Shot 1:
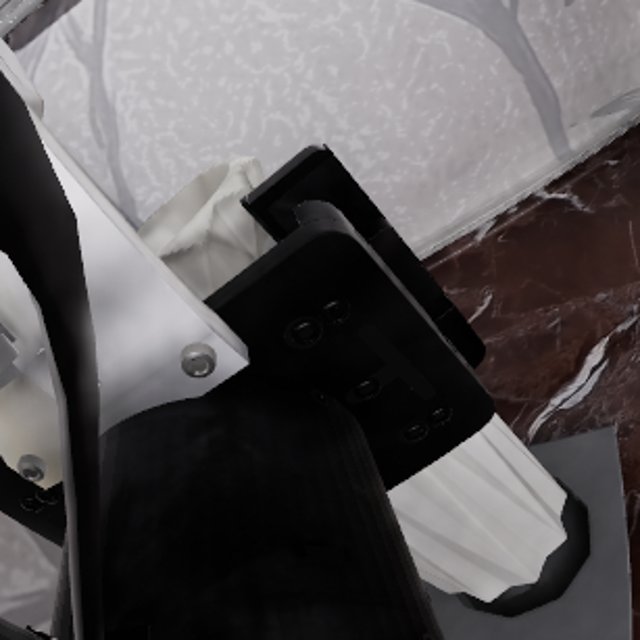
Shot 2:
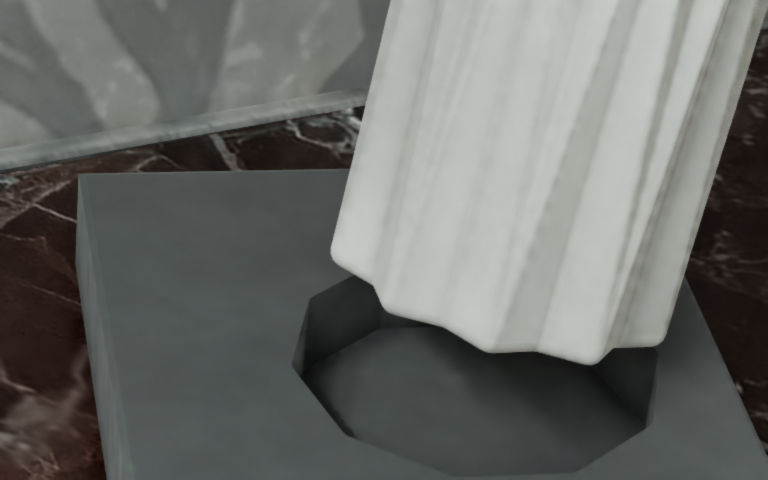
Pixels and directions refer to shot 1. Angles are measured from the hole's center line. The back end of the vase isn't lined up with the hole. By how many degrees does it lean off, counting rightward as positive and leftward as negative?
-7°
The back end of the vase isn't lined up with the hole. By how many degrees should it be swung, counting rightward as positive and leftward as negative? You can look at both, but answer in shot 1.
+7°
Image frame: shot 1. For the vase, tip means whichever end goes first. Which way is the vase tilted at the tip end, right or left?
Right
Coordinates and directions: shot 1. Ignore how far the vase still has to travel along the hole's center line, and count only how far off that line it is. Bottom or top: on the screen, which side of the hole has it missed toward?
top
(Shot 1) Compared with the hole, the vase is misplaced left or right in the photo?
Left
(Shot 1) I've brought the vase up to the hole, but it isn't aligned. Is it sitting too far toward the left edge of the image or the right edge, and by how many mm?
The left edge, 3.4 mm
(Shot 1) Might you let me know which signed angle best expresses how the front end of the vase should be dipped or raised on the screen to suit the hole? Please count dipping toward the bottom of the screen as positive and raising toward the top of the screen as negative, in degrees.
-12°
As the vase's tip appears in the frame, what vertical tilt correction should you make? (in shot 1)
Tip tilted up
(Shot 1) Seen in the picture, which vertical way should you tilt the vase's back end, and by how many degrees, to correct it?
Down, 12°
